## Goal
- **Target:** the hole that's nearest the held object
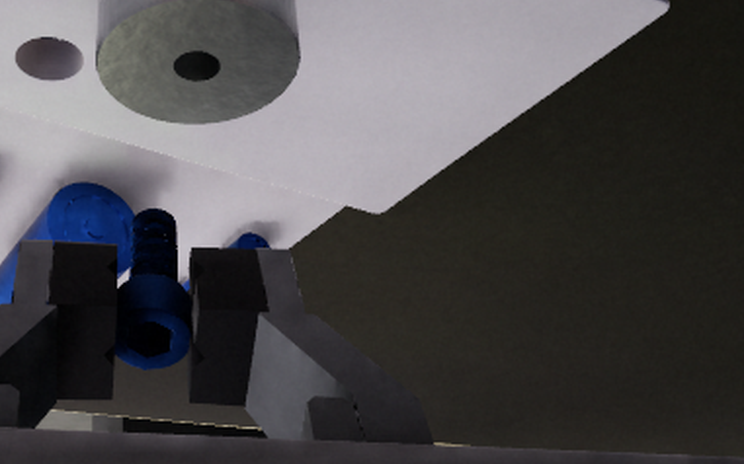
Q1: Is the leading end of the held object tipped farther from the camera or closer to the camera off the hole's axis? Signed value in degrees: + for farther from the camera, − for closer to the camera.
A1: +23

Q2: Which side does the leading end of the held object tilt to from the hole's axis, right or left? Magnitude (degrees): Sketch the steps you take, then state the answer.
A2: Leading end at (153, 224)
20 mm back along its center line: (151, 303)
If it were straight, that would be at (152, 333)
The difference has a component of 0.1 px left
At about 6.4 px/mm, that's 0.1 / 6.4 = 0.0 mm
Its rear end leans asin(0.0 / 20) = 0° that way
Final answer: 0°

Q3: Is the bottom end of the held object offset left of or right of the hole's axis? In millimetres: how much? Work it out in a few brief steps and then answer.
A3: Leading end at (153, 224), hole at (197, 66)
Gap along the axis ≈ 36.1 mm
Pushed straight in, it lands at (154, 58)
Its miss has a component of 42.4 px left
Scale that way ≈ 5.31 px/mm
Offset = 42.4 / 5.31 = 8.0 mm
Final answer: 8.0 mm left

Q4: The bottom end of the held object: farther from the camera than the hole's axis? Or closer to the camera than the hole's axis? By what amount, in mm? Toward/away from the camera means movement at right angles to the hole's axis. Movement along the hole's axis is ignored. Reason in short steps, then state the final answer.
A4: Leading end at (153, 224), hole at (197, 66)
Gap along the axis ≈ 36.1 mm
Pushed straight in, it lands at (154, 58)
Its miss has a component of 8.5 px closer to the camera
Scale that way ≈ 3.33 px/mm
Offset = 8.5 / 3.33 = 2.6 mm
Final answer: 2.6 mm closer
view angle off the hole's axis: 51°
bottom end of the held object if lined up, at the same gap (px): (200, 232)
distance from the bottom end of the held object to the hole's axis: 8.4 mm
